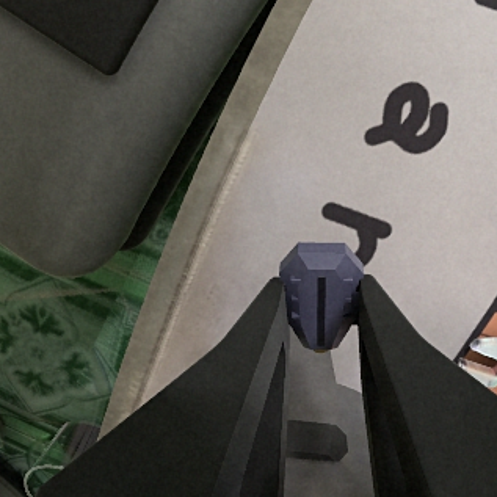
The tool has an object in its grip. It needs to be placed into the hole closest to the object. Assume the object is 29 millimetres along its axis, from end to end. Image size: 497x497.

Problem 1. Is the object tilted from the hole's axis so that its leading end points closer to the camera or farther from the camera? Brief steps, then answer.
If it were straight, the object would be seen about 55° from end-on
It's seen about 46° from end-on
Its rear end leans 55 - 46 = 9° closer to the camera, so its leading end points farther from the camera
So: farther
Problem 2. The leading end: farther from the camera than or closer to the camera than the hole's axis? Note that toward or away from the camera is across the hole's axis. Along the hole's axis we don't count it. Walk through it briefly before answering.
Leading end at [320, 346], hole at [307, 440]
Gap along the axis ≈ 34.6 mm
Pushed straight in, it lands at [302, 444]
Its miss has a component of 5.0 px closer to the camera
Scale that way ≈ 2.47 px/mm
Offset = 5.0 / 2.47 = 2.0 mm
So: closer
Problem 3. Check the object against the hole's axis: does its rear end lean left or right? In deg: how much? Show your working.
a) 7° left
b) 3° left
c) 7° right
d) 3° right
Leading end at [320, 346]
20 mm back along its center line: [321, 280]
If it were straight, that would be at [334, 274]
The difference has a component of 11.3 px left
At about 4.54 px/mm, that's 11.3 / 4.54 = 2.5 mm
Its rear end leans asin(2.5 / 20) = 7° that way, so its leading end points right
So: a
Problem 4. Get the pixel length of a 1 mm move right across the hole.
3.6
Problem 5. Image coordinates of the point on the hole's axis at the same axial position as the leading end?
[327, 342]
